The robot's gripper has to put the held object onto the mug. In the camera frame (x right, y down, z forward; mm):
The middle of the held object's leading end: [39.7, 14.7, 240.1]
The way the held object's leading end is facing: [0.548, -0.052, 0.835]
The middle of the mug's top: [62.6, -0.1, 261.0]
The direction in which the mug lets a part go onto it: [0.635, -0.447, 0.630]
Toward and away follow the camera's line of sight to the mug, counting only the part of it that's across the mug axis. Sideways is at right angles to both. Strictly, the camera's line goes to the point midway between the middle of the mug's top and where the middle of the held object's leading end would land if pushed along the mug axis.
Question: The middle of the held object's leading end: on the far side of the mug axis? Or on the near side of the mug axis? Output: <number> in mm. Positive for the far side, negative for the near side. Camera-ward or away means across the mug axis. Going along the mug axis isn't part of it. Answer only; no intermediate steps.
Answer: 1

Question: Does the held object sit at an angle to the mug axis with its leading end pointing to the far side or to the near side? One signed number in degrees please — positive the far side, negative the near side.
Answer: 23.8

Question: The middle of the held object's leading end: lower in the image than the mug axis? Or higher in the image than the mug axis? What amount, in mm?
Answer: higher, 1 mm

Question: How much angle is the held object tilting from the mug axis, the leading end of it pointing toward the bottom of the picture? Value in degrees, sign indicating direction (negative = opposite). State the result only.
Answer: 11.4
